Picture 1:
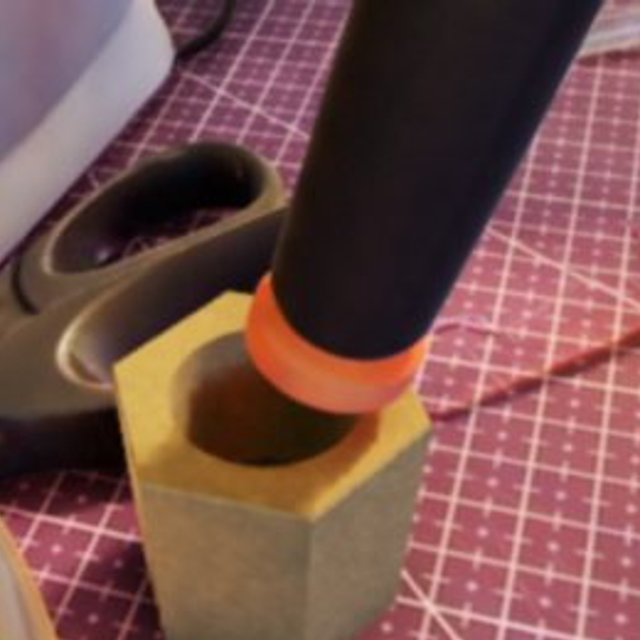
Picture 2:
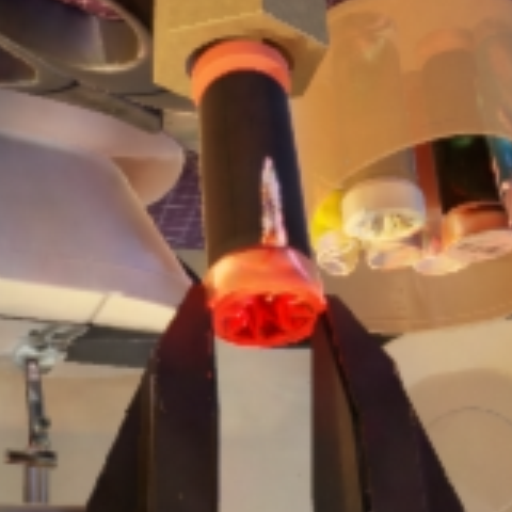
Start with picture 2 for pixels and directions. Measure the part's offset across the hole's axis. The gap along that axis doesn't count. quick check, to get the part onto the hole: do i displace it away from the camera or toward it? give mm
away from the camera, 6.8 mm
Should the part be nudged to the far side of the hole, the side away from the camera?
Yes
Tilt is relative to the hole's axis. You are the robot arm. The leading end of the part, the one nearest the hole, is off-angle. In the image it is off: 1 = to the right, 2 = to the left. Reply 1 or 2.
2
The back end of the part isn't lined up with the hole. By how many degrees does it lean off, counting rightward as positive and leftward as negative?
+2.3°
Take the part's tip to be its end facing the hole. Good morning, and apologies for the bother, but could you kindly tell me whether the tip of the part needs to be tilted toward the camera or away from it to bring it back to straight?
Toward
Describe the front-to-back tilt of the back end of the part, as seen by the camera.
Leaning toward the camera
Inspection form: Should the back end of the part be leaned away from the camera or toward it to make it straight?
The back end should be leaned 14.1° away from the camera.
